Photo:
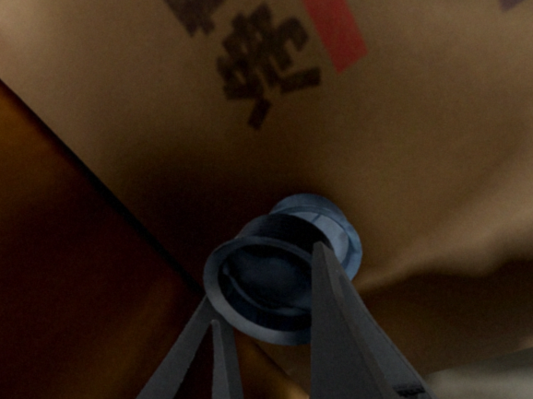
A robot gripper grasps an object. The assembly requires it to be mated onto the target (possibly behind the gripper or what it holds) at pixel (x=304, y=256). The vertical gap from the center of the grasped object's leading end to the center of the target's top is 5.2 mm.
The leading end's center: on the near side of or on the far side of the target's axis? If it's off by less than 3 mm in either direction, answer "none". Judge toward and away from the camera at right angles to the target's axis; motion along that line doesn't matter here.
none
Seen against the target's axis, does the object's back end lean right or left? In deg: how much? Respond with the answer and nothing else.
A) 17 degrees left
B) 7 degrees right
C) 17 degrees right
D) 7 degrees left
D
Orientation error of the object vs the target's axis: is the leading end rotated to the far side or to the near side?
near side
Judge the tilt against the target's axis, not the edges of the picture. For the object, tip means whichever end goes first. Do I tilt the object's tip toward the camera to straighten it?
No.
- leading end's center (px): (285, 257)
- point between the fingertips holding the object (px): (263, 274)
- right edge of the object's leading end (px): (335, 268)
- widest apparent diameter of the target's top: 112 px
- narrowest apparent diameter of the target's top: 93 px
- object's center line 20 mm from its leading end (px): (277, 277)
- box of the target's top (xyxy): [250, 205, 362, 298]
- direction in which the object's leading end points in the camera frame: [0.22, -0.46, 0.86]
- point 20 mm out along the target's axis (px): (303, 276)
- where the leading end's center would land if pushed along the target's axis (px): (286, 252)
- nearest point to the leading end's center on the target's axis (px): (304, 261)
